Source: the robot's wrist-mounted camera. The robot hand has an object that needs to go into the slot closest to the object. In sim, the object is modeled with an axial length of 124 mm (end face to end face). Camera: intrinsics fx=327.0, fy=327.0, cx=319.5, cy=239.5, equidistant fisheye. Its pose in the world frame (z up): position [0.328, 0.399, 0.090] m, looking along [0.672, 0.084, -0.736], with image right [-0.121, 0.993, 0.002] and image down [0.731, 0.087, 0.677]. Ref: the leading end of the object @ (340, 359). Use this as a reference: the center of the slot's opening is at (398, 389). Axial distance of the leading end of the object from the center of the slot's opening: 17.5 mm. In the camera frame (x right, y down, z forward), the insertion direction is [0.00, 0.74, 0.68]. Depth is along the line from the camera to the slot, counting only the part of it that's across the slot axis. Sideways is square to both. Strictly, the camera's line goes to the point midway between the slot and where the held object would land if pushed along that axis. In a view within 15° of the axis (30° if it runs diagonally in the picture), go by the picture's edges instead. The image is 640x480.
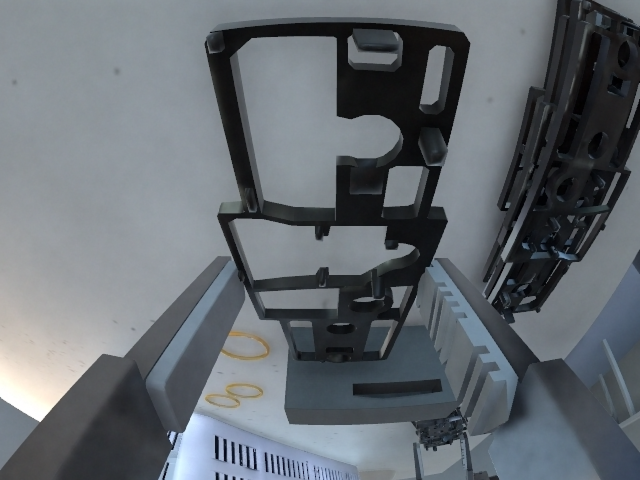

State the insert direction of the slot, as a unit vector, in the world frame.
[0.99, 0.13, 0.00]
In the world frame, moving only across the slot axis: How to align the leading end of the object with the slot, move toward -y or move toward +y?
+y
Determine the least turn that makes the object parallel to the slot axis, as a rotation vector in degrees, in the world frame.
[1, -9, -2]
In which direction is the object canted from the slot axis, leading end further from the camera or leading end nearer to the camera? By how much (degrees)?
further, 9.0°
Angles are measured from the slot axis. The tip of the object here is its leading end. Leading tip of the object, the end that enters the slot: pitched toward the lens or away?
Away
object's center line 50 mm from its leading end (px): (344, 306)
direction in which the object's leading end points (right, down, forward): [0.03, 0.62, 0.78]
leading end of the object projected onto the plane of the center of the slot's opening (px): (338, 375)
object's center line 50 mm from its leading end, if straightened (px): (347, 283)
